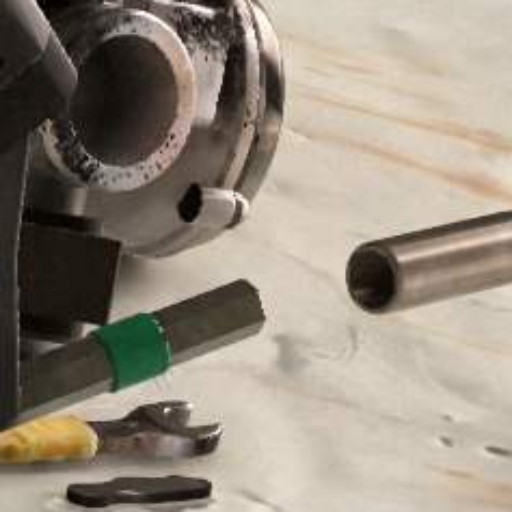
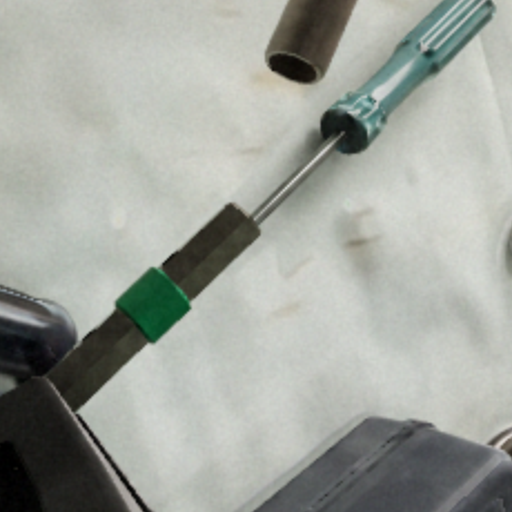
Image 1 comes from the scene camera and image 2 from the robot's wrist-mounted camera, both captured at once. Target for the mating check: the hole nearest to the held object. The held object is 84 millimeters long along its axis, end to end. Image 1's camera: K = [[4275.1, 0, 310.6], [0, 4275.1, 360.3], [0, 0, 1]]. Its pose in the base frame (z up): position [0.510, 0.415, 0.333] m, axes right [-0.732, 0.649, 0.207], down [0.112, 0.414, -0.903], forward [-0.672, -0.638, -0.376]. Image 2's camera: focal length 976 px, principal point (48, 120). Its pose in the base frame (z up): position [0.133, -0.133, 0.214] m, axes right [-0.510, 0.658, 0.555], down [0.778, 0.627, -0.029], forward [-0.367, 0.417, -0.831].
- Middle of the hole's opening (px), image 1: (371, 279)
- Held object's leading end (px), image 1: (254, 304)
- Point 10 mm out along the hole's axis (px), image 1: (331, 289)
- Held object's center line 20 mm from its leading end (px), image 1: (146, 345)
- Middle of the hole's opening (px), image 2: (292, 68)
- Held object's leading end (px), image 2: (245, 216)
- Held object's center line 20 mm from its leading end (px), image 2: (166, 291)
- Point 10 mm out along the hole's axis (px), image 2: (273, 111)
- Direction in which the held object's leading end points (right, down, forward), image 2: [0.74, -0.66, 0.15]
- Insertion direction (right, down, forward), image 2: [0.44, -0.84, 0.31]
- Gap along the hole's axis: 31.5 mm
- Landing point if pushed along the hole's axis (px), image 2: (307, 73)
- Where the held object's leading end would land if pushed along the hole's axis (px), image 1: (384, 273)
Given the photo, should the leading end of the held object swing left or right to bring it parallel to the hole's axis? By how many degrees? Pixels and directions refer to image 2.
22° left
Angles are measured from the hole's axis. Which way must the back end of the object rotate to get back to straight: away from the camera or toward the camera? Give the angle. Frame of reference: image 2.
Toward the camera, 4°
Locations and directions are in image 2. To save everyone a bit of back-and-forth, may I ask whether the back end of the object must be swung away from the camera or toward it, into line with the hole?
Toward
